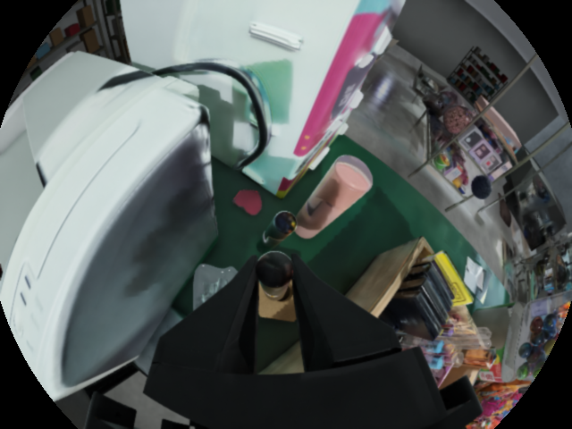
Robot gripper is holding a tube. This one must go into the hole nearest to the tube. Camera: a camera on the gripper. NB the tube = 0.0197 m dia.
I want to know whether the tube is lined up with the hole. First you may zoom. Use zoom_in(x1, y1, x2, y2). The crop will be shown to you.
zoom_in(230, 240, 330, 340)
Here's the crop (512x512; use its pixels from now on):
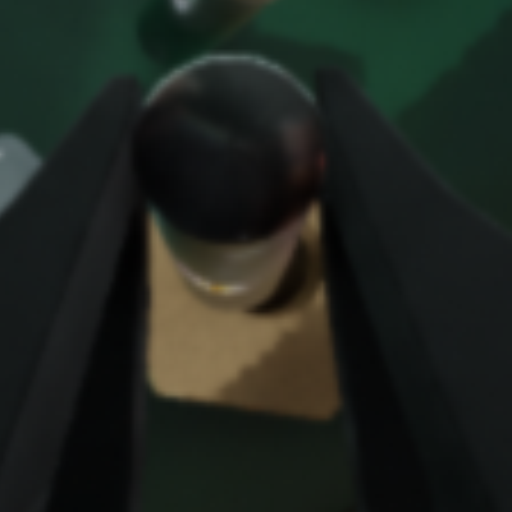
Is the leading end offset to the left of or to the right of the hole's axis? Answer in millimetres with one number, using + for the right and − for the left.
-11.8
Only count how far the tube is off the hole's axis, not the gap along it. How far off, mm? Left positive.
11.8 mm
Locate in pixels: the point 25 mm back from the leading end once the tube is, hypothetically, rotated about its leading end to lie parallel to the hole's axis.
(254,258)
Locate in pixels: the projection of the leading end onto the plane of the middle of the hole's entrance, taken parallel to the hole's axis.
(214,261)
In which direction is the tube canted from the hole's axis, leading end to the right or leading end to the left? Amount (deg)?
9 deg right
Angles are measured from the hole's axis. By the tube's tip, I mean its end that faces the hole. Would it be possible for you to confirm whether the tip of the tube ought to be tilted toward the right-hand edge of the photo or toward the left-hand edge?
It ought to be tilted toward the left-hand edge.
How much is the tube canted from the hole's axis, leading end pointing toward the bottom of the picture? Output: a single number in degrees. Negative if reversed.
6
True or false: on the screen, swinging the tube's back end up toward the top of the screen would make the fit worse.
True
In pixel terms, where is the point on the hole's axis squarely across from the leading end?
(292,260)
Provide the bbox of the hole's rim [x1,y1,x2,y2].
[213, 205, 326, 318]
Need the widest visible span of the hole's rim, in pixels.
113
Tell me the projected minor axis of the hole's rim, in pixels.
111
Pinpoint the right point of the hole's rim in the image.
(326,261)
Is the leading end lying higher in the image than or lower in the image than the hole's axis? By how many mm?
0.2 mm lower
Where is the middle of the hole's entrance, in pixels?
(270,261)
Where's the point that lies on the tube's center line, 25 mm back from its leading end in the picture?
(230,243)
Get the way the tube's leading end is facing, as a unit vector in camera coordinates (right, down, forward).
[-0.05, 0.47, 0.88]
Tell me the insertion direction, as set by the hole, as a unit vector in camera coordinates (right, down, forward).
[-0.21, 0.37, 0.91]
